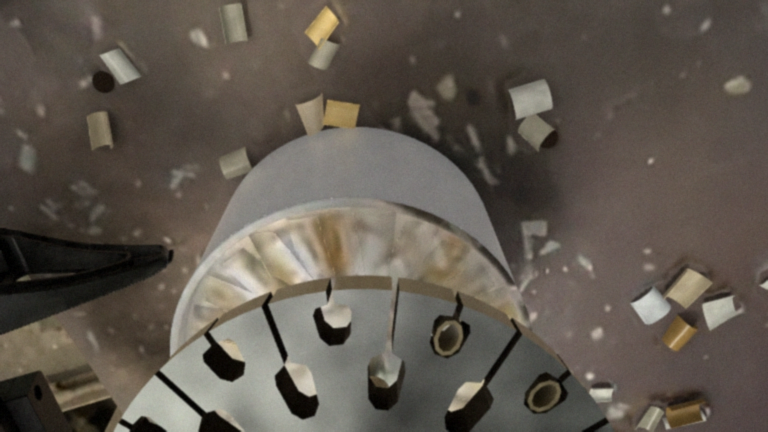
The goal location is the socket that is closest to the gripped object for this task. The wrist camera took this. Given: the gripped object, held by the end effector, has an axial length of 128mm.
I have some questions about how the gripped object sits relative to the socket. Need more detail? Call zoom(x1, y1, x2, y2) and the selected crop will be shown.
zoom(290, 222, 500, 432)
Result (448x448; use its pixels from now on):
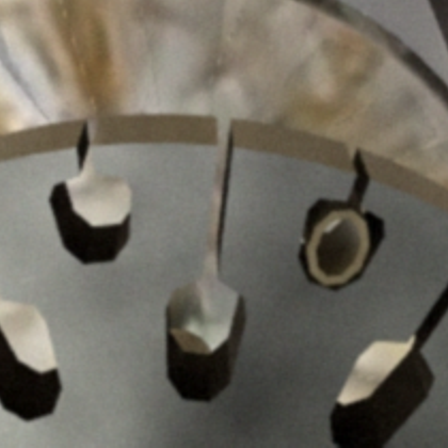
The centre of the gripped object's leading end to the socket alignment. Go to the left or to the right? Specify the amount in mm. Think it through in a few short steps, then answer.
Leading end at (176, 365), socket at (134, 301)
Gap along the axis ≈ 10.2 mm
Pushed straight in, it lands at (175, 327)
Its miss has a component of 42.0 px to the right
Scale that way ≈ 5.77 px/mm
Offset = 42.0 / 5.77 = 7.3 mm
So: 7.3 mm left
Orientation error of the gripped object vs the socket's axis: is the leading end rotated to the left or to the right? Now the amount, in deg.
2° right
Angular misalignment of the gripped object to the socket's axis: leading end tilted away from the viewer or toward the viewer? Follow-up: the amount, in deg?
15° away
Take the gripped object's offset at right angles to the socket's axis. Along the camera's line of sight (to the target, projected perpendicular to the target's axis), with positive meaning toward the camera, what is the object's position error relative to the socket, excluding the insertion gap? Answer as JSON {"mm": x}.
{"mm": -5.4}
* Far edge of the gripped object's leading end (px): (174, 402)
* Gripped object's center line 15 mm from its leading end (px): (174, 405)
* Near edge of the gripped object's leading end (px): (177, 328)
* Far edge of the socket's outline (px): (133, 361)
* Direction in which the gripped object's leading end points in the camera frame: [0.00, -0.15, 0.99]
